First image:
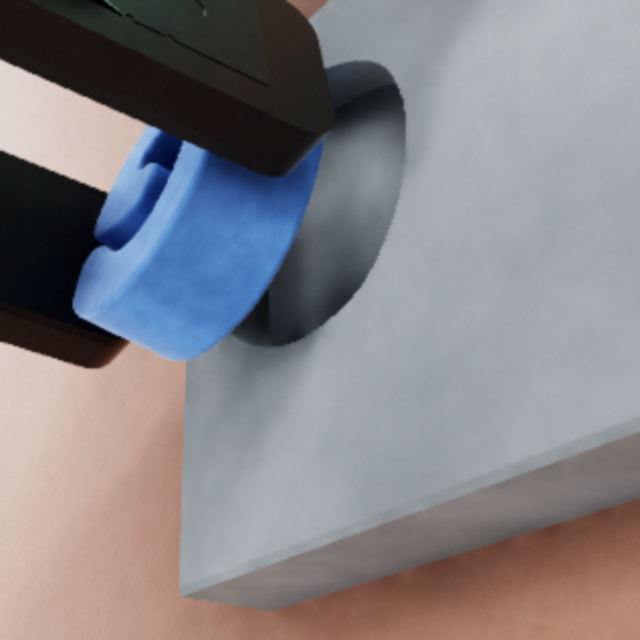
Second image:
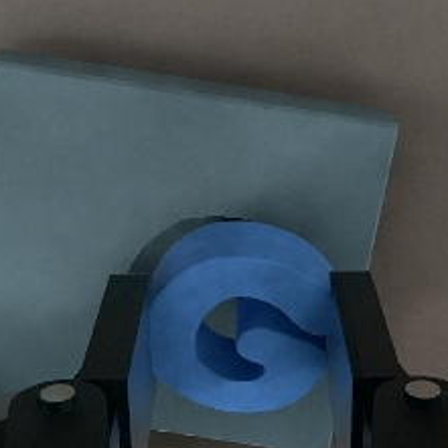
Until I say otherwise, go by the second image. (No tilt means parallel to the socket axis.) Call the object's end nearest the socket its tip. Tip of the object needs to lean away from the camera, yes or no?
Yes
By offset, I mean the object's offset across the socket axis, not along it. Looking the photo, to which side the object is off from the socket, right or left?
Right
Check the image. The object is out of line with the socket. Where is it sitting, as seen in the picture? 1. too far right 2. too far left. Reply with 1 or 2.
1
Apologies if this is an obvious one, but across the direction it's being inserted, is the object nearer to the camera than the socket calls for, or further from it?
nearer
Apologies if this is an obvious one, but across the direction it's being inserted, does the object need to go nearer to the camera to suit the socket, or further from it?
further
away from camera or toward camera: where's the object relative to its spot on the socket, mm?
toward camera, 4.6 mm
